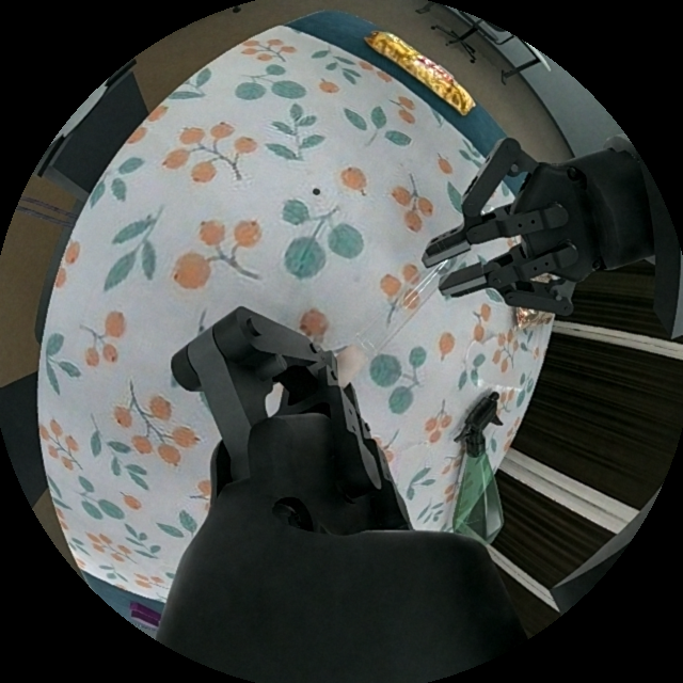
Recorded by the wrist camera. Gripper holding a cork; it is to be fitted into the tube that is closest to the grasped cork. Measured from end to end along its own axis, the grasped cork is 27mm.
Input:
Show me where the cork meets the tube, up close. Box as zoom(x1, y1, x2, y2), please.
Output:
zoom(290, 300, 400, 410)
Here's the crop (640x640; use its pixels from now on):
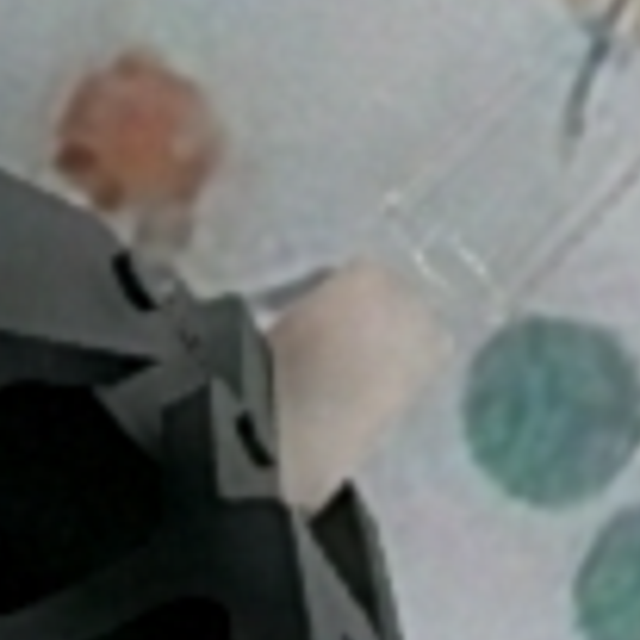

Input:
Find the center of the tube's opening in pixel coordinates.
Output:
[441, 264]

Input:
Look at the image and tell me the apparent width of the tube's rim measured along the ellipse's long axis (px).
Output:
154 px

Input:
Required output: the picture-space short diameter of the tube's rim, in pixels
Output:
35 px

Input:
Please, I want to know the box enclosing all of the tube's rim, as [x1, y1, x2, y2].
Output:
[386, 208, 498, 318]

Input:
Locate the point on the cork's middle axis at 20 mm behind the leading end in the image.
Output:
[279, 426]

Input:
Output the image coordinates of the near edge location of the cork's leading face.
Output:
[419, 289]

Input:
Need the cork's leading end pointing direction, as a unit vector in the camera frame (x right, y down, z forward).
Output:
[0.70, -0.66, 0.28]

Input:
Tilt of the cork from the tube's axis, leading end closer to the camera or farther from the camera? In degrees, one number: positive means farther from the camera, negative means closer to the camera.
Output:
6.9

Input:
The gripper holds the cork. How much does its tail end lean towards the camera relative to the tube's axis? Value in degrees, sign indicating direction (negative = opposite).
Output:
6.9

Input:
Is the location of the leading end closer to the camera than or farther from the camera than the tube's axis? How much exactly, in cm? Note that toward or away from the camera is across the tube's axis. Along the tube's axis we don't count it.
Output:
Hard to tell from this view: probably between 0.2 cm closer and 1.1 cm farther. I'd look again from closer, or from another side.
